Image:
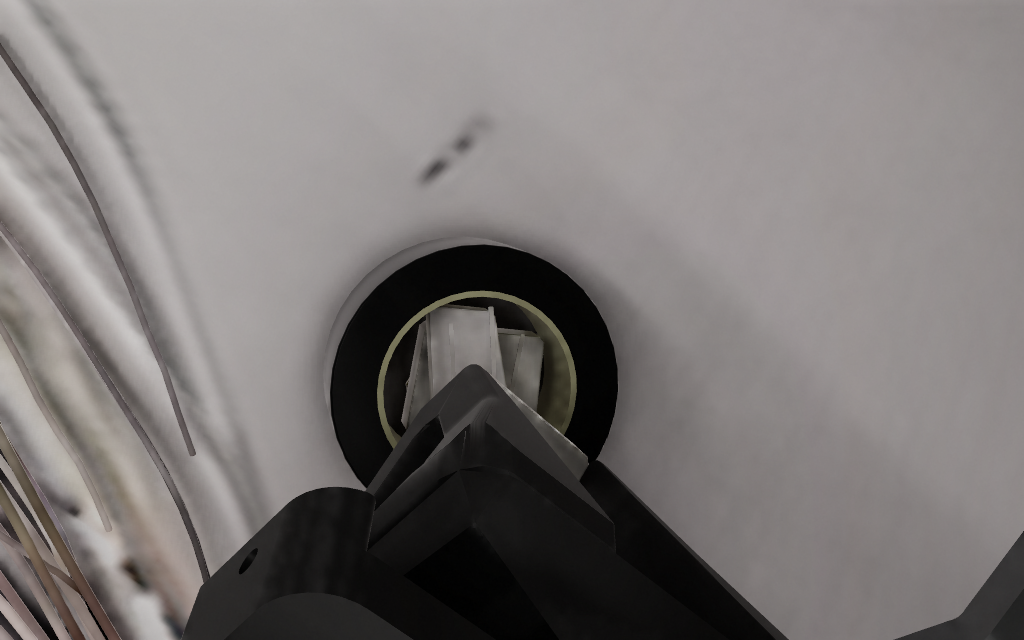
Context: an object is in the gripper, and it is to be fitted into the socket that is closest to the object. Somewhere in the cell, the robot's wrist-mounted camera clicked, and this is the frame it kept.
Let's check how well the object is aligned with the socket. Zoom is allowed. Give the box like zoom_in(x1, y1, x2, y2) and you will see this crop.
zoom_in(240, 180, 680, 620)
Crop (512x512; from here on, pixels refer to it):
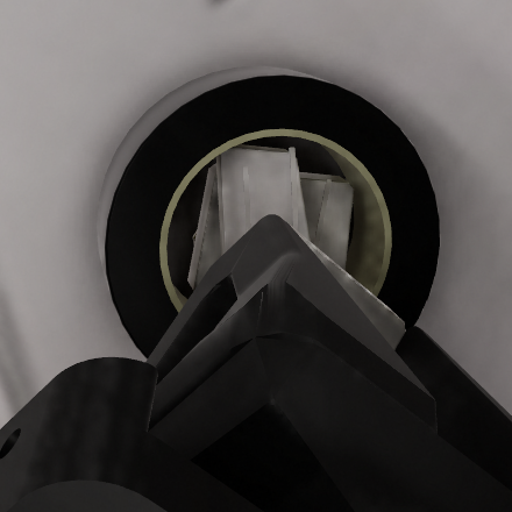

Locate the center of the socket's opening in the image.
[278, 246]

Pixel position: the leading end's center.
[301, 317]

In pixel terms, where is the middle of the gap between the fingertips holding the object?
[320, 301]

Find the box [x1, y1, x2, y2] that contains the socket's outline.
[166, 136, 385, 353]

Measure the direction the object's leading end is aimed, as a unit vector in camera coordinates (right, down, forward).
[-0.26, -0.19, 0.95]

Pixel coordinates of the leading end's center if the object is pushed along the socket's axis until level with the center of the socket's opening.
[279, 291]

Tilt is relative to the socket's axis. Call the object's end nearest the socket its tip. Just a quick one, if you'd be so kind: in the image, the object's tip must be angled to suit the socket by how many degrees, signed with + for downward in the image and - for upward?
+3°

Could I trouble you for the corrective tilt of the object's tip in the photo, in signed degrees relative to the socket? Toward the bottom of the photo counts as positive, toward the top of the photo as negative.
+3°

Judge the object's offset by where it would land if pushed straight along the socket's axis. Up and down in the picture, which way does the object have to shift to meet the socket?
Up
